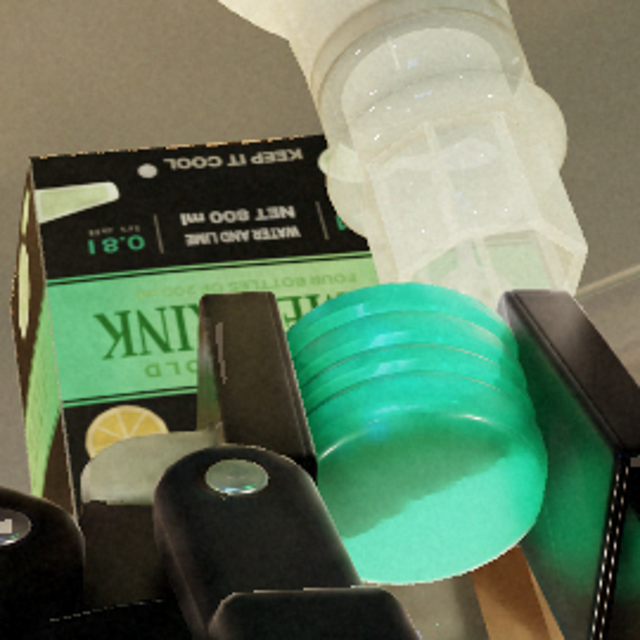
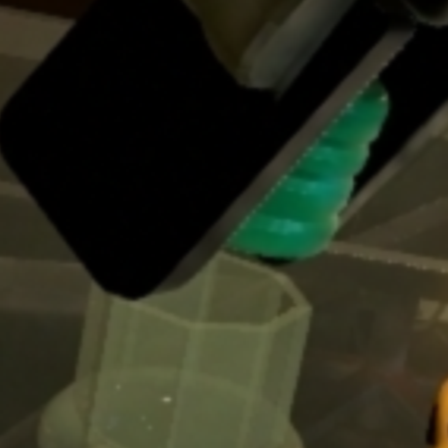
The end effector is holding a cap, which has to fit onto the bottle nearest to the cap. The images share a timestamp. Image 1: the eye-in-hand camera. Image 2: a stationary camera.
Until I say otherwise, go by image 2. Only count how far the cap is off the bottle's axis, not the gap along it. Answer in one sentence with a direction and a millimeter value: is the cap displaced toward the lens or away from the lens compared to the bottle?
It is displaced 12.1 mm away from the lens.
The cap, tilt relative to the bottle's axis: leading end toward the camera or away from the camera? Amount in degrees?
toward, 1 degree
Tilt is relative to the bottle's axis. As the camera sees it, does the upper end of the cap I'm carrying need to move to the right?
No
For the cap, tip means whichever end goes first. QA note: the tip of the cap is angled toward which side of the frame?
Left
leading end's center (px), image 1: (390, 371)
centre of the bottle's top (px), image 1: (487, 285)
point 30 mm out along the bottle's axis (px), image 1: (577, 553)
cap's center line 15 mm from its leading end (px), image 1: (411, 486)
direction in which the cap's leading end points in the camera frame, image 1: [-0.04, -0.67, 0.75]
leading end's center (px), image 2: (206, 200)
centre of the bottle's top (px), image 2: (204, 286)
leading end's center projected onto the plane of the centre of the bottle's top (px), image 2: (199, 240)
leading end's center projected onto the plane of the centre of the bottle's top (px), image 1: (380, 337)
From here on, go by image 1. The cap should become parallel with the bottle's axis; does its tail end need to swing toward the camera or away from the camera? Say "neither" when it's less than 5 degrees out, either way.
away
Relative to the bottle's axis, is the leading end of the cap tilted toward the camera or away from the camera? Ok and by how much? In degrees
away, 11 degrees
